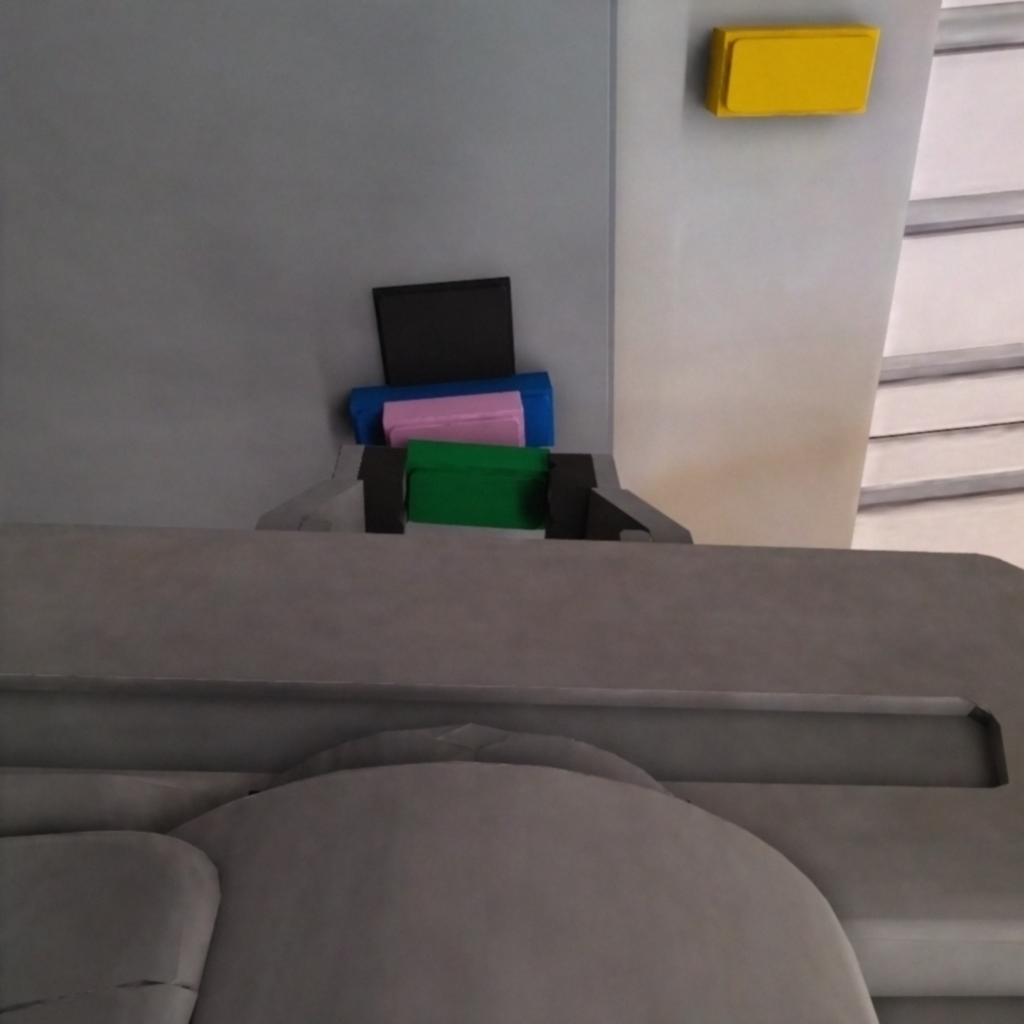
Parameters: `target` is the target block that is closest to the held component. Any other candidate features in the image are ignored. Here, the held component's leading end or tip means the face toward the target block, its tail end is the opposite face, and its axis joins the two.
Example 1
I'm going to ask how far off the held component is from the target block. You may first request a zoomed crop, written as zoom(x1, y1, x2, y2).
zoom(330, 290, 670, 630)
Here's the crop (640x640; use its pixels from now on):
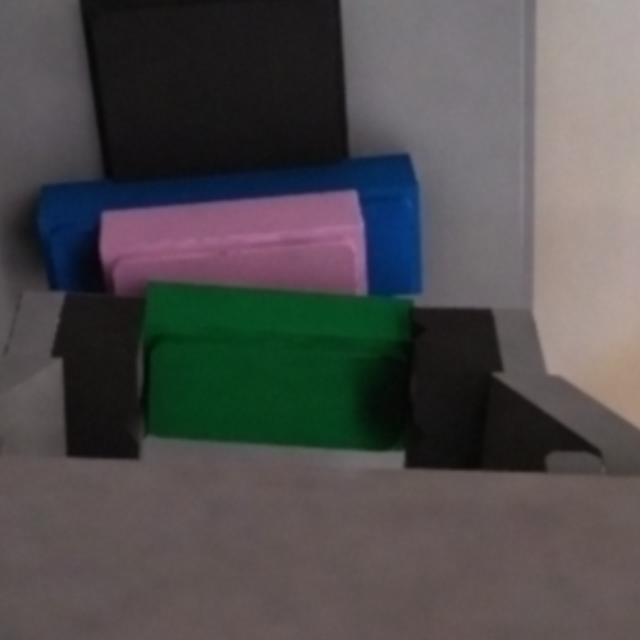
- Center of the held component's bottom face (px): (277, 345)
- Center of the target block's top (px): (238, 301)
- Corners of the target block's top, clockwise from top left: (109, 261), (357, 240), (362, 340), (123, 361)
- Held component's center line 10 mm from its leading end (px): (275, 391)
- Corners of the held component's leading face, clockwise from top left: (147, 280), (415, 298), (400, 407), (144, 390)
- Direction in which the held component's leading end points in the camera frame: [-0.01, -0.58, 0.82]
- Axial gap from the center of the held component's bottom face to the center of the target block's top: 4.3 mm
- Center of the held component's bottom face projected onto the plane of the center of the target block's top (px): (275, 327)
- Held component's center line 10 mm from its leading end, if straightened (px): (282, 389)

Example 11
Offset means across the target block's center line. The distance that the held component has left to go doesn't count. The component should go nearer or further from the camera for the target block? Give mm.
Nearer, 4.2 mm.

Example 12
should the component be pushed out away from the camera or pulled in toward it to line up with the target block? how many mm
pulled in toward the camera, 4.2 mm

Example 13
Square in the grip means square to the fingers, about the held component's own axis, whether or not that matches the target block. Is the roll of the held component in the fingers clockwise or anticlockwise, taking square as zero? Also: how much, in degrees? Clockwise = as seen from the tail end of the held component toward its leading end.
Clockwise, 2°

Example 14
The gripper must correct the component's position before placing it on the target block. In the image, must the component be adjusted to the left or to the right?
To the left

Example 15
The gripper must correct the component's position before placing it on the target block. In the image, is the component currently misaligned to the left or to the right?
To the right

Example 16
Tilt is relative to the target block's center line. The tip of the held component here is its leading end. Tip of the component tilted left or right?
Right

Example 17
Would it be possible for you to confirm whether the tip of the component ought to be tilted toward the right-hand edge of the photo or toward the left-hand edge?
It ought to be tilted toward the left-hand edge.

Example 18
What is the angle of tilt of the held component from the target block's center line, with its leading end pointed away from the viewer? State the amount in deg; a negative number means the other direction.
-2

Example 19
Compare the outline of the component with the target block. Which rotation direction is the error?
Clockwise

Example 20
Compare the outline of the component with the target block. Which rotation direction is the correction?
Counterclockwise

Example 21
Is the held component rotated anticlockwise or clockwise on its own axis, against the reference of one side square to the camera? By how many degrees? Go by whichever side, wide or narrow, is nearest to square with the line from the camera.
Clockwise, 2°
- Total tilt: 5°
